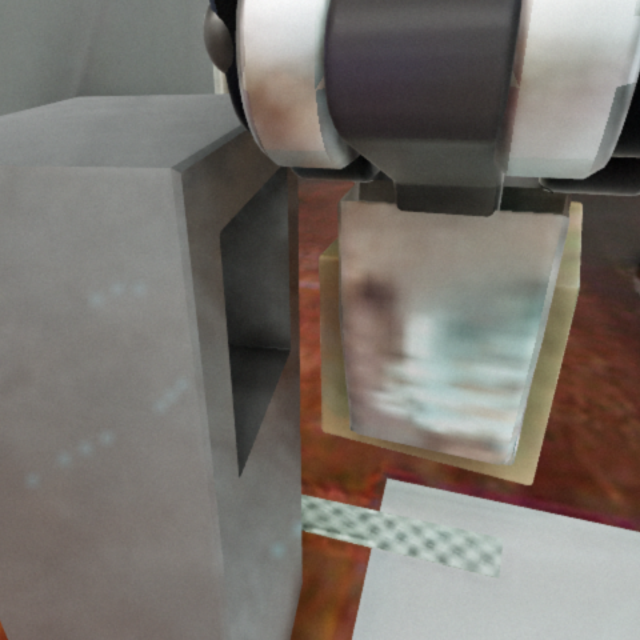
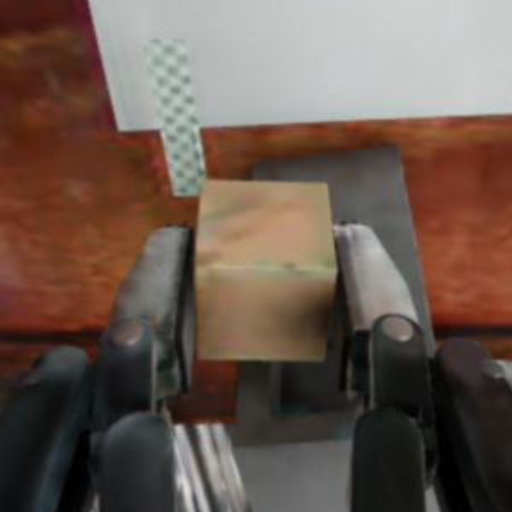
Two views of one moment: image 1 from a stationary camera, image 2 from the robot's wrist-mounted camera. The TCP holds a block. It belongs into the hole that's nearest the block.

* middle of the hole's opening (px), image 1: (264, 307)
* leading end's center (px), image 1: (352, 305)
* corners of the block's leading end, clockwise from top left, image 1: (381, 188), (375, 338), (321, 433), (317, 255)
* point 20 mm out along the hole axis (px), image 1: (419, 319)
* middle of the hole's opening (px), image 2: (335, 356)
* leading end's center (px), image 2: (259, 313)
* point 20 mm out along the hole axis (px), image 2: (325, 300)
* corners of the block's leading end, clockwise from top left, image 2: (202, 270), (316, 272), (324, 362), (196, 360)
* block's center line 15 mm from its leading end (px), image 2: (262, 270)
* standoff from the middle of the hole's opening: 10 mm
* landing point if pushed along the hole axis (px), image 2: (266, 340)
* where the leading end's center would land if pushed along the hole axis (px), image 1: (291, 301)
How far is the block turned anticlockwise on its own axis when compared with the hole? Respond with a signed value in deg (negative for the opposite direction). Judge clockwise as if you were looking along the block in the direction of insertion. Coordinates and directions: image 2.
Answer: 2.3
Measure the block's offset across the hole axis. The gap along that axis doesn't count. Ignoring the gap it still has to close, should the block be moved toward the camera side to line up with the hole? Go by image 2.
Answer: Yes
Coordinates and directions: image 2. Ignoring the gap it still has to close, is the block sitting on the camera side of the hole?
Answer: No
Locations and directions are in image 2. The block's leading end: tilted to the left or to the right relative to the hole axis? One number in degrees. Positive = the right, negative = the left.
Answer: -11.9
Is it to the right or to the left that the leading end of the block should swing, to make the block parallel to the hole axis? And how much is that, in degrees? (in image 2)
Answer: 11.9° right
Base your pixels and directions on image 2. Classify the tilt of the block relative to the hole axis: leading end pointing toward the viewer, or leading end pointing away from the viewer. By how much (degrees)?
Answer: 2.5° away
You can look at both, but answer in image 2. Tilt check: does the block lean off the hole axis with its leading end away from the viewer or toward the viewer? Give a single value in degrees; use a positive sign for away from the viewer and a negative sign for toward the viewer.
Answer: 2.5
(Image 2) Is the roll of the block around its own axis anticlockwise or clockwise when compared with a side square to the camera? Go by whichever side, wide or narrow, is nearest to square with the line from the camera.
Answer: anticlockwise
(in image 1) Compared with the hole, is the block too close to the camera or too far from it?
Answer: Too far
